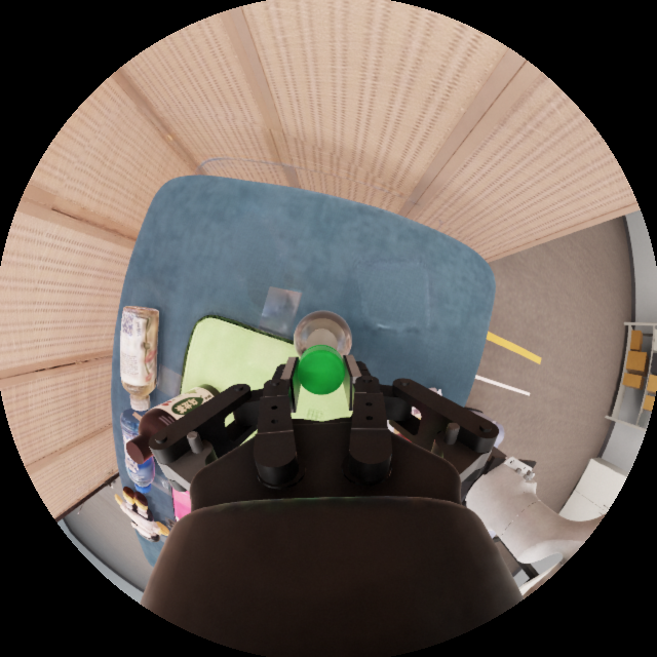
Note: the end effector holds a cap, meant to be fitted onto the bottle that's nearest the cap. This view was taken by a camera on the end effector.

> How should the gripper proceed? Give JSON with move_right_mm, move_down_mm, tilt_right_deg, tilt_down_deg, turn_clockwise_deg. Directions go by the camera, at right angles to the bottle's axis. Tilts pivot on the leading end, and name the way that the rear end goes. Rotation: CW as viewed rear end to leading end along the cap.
{"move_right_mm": -0.1, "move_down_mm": -11.5, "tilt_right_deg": -1, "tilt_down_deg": -6, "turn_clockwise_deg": 0}

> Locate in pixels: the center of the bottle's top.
(321,344)

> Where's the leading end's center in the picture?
(321,365)

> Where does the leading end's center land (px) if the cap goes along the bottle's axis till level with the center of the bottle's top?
(322,358)
